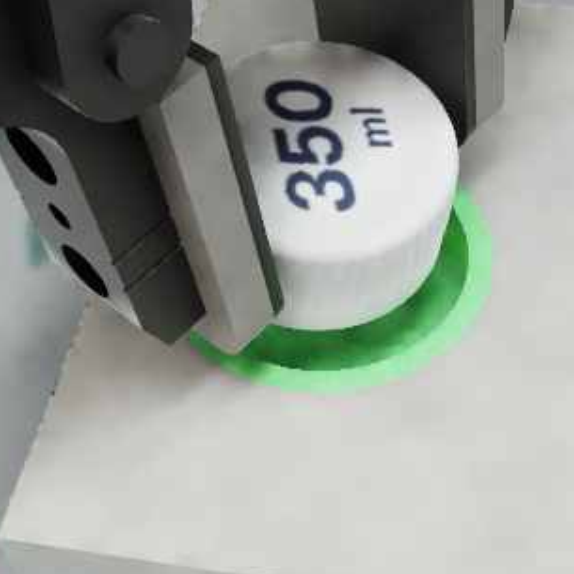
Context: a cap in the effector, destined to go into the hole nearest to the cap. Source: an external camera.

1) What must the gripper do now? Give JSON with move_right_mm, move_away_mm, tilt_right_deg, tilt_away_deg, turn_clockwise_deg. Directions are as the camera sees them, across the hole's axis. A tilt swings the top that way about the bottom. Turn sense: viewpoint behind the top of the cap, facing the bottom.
{"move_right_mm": 1.3, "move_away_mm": -1.5, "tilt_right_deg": -7, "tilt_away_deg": 8, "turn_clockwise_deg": 0}
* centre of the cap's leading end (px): (312, 219)
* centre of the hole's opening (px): (328, 256)
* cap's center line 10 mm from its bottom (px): (318, 165)
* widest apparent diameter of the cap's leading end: 259 px
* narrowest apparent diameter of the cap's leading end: 211 px
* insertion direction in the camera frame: [0.08, 0.64, 0.76]
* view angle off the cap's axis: 35°
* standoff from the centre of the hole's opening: 5 mm
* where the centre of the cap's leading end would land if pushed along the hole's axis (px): (316, 247)
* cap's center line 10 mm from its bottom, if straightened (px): (305, 157)
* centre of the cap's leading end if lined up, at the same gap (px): (325, 227)
